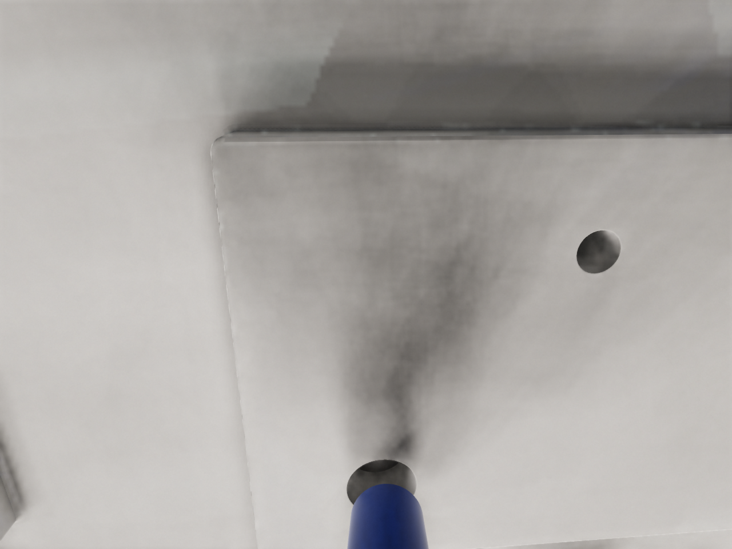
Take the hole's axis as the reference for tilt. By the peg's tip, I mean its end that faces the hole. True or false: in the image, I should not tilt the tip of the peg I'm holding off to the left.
False

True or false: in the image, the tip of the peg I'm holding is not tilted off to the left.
True

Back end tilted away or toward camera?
toward

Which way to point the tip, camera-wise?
Toward the camera.
